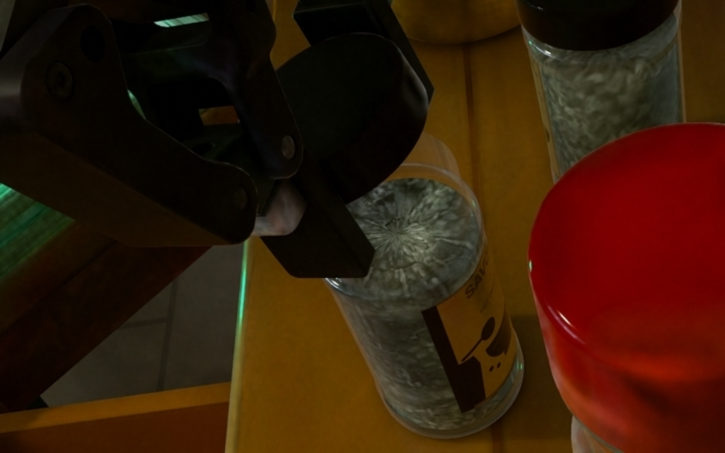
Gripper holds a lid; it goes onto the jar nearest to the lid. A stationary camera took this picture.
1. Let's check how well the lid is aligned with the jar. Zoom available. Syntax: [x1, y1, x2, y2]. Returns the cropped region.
[170, 0, 530, 360]
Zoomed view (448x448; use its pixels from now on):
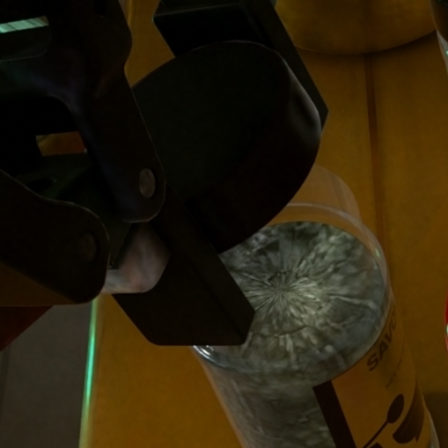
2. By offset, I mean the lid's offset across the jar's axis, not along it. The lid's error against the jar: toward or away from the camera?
Away
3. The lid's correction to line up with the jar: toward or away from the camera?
Toward
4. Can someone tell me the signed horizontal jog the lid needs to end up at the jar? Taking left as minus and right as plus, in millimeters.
+3.6 mm
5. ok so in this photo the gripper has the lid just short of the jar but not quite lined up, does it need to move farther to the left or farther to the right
farther to the right
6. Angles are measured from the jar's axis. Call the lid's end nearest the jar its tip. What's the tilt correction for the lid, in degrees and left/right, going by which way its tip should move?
12° left
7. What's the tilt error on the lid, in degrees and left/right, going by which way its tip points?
12° right
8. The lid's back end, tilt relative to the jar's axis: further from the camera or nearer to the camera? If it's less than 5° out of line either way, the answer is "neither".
Further
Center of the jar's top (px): (277, 280)
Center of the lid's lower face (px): (214, 172)
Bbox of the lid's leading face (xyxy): [113, 85, 321, 267]
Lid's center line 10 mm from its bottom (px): (187, 136)
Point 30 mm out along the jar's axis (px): (238, 180)
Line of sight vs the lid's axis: 55°
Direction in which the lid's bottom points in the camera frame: [0.48, 0.60, 0.63]
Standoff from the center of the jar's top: 31.3 mm
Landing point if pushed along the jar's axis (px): (256, 276)
